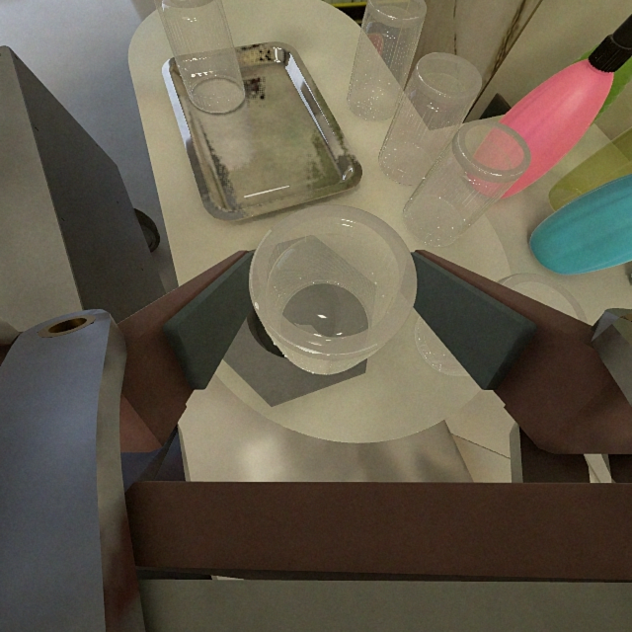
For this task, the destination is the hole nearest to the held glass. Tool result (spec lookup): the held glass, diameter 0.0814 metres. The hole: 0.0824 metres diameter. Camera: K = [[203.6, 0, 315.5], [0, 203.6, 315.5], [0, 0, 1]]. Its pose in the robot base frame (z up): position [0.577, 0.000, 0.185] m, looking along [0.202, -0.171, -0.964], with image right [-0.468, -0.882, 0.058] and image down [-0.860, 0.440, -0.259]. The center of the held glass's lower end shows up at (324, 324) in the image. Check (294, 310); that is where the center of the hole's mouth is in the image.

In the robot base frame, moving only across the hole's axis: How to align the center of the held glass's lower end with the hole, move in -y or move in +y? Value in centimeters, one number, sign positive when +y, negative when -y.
+1.6
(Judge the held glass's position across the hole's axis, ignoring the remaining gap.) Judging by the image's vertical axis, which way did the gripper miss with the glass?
Down
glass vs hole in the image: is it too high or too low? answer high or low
low
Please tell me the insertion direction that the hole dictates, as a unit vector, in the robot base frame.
[0.00, 0.00, -1.00]
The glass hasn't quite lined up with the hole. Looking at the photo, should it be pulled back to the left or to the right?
It should be pulled back to the left.
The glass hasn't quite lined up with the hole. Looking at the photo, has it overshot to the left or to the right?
It has overshot to the right.
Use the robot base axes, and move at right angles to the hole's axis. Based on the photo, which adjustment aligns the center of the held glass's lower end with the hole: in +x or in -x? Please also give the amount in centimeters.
+x, 2.4 cm
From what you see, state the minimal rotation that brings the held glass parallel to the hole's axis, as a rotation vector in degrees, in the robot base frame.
[3, -2, 0]
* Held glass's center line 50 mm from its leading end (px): (327, 305)
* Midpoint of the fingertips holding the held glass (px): (329, 267)
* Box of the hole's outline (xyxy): [246, 268, 341, 358]
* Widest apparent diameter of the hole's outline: 95 px
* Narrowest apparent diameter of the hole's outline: 90 px
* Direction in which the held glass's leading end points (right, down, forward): [0.00, 0.27, 0.96]
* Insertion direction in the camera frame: [-0.06, 0.26, 0.96]
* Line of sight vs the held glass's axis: 13.3°
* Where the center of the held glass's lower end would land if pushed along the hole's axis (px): (323, 325)
